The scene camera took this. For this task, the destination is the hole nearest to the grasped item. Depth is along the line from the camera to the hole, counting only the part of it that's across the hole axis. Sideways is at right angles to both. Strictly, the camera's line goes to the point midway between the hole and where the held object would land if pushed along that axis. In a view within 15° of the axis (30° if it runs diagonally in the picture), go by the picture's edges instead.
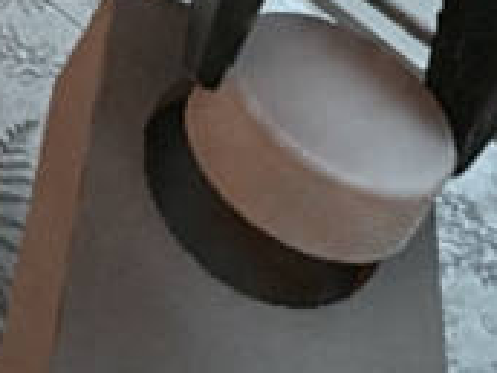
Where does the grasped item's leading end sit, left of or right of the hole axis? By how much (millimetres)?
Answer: Right, 1.7 mm

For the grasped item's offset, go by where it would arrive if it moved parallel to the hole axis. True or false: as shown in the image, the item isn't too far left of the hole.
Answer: True

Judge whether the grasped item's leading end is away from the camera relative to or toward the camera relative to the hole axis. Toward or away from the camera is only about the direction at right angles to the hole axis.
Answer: Away

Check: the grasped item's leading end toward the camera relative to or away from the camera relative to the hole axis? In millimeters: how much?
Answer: Away, 3.8 mm

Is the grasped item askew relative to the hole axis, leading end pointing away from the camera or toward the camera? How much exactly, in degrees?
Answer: Toward, 11°

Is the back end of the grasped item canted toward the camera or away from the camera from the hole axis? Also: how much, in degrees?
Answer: Away, 11°

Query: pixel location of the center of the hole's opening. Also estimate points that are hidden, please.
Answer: (268, 179)

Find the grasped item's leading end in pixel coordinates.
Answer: (301, 158)

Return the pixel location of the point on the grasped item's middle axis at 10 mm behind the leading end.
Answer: (330, 113)

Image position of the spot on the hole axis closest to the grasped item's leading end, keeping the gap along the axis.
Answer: (281, 164)

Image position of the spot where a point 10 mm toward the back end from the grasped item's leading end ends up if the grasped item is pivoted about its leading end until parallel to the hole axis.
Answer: (331, 124)
